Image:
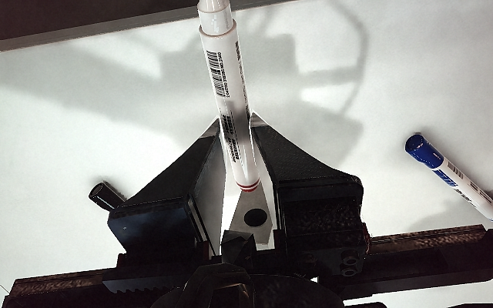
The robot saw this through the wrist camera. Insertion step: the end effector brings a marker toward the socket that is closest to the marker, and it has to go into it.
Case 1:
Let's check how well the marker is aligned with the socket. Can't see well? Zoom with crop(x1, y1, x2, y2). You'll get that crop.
crop(150, 80, 330, 260)
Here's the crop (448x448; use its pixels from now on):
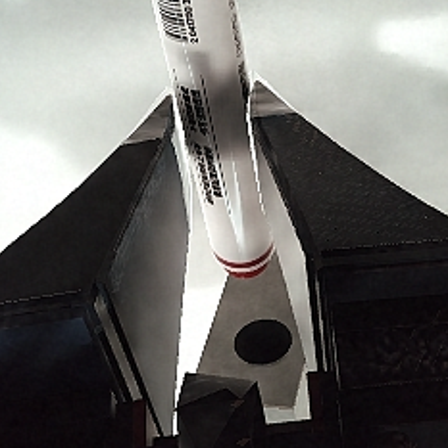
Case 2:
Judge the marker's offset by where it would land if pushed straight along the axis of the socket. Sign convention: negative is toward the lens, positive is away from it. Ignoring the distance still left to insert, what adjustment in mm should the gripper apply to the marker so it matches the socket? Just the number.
2.6
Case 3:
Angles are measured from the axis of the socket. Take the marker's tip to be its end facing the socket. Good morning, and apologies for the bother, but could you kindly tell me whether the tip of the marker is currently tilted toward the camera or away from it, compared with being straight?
Away
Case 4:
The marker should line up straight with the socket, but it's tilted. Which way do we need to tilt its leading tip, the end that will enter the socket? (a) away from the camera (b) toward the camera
b
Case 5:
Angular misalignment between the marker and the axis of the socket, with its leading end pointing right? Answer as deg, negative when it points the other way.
-1
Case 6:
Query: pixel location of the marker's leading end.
(245, 259)
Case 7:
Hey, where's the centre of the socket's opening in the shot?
(262, 341)
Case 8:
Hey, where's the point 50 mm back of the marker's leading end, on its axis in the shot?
(220, 130)
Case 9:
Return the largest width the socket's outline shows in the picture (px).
58 px
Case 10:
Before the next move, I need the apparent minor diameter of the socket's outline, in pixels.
44 px
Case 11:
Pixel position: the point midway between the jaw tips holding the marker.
(215, 93)
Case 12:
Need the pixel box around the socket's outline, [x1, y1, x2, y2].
[233, 319, 291, 364]
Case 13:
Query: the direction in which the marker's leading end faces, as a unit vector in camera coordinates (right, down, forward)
[0.11, 0.61, 0.79]
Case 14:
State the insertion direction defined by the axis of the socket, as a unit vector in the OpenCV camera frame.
[0.16, 0.76, 0.63]
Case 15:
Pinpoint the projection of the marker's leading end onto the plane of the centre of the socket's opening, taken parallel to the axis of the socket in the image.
(264, 348)
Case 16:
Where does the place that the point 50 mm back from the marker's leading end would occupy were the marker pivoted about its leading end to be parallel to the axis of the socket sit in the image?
(210, 97)
